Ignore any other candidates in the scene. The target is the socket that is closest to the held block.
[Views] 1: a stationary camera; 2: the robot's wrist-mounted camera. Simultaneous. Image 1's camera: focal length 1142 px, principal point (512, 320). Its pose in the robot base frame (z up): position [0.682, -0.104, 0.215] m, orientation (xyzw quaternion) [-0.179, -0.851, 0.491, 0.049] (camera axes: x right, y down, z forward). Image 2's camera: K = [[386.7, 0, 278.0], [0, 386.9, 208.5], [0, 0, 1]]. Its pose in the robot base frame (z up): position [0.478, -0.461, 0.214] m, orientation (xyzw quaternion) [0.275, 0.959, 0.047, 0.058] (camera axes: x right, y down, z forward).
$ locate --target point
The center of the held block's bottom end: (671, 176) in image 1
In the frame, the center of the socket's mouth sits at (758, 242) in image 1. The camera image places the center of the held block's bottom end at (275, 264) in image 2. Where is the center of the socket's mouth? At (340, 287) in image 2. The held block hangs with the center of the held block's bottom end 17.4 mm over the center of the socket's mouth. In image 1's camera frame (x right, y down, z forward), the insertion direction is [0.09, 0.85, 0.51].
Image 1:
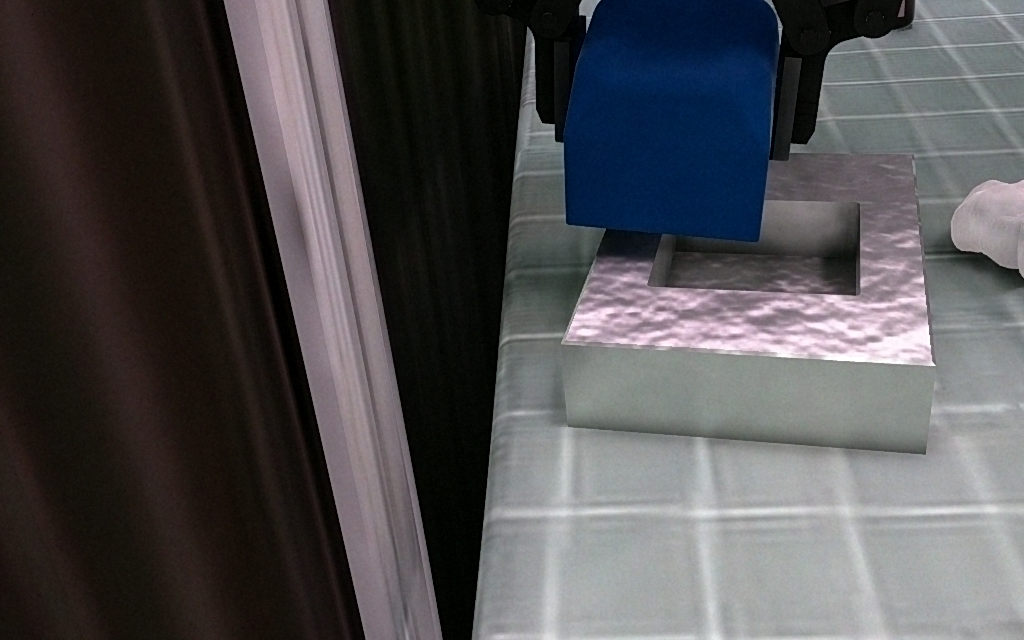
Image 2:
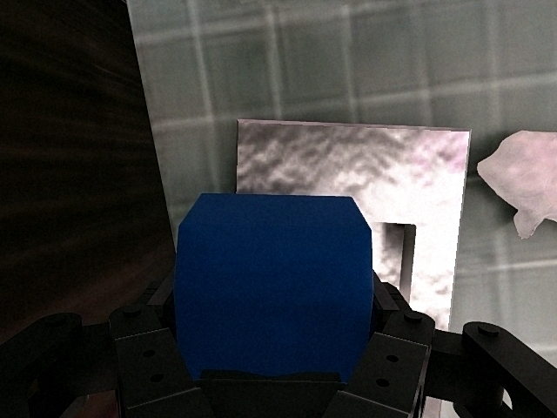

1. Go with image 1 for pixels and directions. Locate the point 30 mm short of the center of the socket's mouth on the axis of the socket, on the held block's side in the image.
(760, 160)

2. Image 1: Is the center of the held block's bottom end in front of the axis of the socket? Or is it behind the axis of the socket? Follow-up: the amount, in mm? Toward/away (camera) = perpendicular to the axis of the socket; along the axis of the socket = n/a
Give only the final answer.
behind, 17.1 mm

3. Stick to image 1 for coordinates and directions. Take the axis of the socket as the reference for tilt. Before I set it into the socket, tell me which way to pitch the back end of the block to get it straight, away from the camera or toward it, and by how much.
Away from the camera by 12.1°

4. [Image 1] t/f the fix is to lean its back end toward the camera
false

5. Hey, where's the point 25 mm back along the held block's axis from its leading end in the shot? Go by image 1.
(674, 115)

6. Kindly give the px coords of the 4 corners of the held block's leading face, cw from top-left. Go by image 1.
(596, 118), (770, 131), (759, 242), (565, 224)

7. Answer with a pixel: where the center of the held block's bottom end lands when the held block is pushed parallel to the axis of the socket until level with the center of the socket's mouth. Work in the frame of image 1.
(672, 221)

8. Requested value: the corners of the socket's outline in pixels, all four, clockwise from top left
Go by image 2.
(275, 215), (417, 224), (404, 358), (269, 346)

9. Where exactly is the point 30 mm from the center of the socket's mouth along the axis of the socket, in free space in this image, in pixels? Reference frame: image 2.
(345, 311)

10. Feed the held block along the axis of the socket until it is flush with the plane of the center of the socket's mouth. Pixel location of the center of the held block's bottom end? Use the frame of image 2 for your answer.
(278, 254)

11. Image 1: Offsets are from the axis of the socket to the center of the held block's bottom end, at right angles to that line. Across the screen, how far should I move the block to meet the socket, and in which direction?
29.2 mm to the right

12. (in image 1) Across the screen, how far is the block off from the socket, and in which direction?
29.2 mm to the left
